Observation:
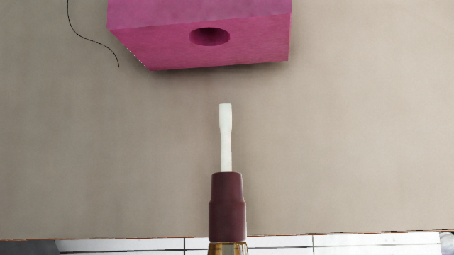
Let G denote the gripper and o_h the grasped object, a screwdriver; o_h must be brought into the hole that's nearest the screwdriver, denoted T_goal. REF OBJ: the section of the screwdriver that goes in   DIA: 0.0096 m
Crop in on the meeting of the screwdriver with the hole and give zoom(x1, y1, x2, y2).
zoom(140, 5, 390, 255)
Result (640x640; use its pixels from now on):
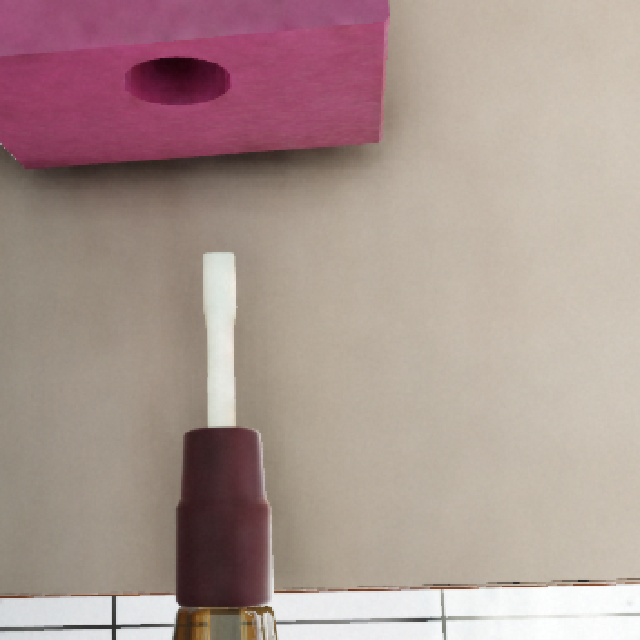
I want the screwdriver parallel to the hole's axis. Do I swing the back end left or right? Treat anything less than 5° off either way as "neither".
neither
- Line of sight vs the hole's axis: 65°
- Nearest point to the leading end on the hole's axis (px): (180, 263)
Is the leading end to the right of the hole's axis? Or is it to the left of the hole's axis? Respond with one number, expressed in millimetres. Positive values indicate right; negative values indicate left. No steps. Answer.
+4.9
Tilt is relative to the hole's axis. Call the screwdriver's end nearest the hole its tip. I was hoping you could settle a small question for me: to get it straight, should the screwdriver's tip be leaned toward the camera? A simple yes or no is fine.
Yes
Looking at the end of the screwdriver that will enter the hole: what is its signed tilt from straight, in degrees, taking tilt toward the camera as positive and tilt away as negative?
-2°
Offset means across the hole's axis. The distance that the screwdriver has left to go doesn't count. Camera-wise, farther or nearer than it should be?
Nearer
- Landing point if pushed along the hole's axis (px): (214, 67)
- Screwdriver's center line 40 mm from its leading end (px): (224, 587)
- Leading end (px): (218, 253)
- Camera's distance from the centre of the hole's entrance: 13.2 cm
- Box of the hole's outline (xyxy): [121, 56, 232, 105]
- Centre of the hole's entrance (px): (177, 82)
